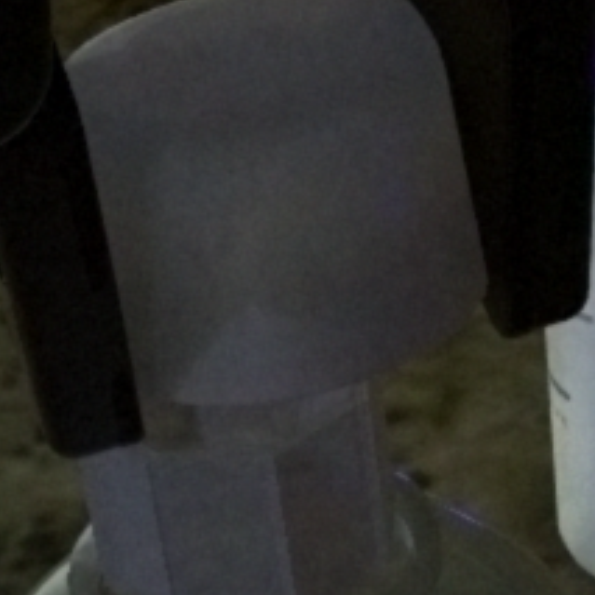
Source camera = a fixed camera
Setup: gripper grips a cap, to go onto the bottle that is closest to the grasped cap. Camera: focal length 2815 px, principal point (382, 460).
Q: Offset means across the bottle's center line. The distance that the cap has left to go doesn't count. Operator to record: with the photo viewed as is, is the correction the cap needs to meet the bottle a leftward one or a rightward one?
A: Leftward
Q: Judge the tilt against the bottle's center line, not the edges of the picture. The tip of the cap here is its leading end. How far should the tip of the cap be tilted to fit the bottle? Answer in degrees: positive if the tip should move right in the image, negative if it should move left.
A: -3°
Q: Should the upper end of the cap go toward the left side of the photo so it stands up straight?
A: No
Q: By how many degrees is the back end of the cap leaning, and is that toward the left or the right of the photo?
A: 3°, toward the left.
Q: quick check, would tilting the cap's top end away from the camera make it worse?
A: yes
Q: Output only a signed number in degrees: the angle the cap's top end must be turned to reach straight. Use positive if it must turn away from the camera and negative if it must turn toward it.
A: -8
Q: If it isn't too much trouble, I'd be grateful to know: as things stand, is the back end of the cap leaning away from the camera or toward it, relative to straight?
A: Away
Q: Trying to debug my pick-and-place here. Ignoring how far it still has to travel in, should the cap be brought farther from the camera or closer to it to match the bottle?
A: Farther
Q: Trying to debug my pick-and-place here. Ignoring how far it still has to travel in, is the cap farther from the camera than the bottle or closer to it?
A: Closer
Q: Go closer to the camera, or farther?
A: Farther.
